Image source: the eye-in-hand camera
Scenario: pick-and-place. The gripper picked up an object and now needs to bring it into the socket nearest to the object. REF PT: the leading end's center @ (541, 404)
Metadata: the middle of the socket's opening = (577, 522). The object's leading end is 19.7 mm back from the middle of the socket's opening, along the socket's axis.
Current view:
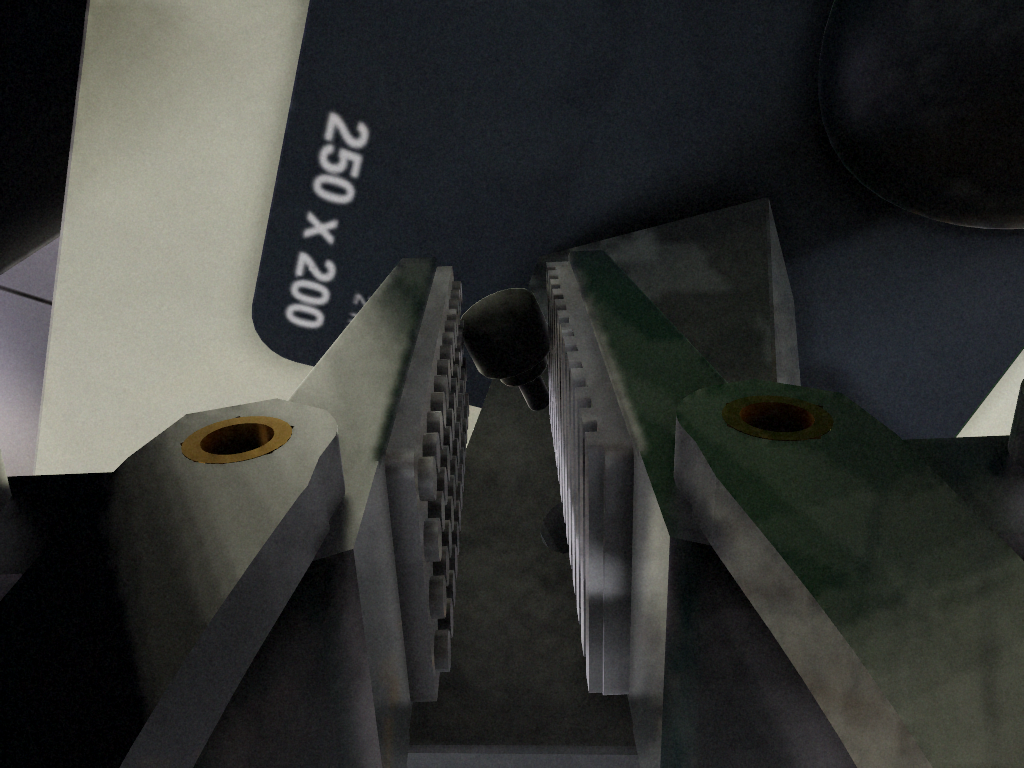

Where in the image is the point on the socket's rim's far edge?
(566, 498)
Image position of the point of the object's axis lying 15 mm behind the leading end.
(498, 317)
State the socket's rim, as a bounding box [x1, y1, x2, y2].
[540, 493, 616, 553]
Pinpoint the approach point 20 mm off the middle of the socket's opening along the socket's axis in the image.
(527, 422)
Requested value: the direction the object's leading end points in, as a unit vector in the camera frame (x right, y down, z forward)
[0.39, 0.76, 0.53]
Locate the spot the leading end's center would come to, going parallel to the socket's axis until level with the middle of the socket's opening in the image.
(588, 502)
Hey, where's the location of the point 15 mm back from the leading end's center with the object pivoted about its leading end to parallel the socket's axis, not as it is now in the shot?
(498, 316)
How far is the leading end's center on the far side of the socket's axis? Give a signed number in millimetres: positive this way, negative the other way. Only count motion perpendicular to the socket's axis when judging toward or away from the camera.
2.9
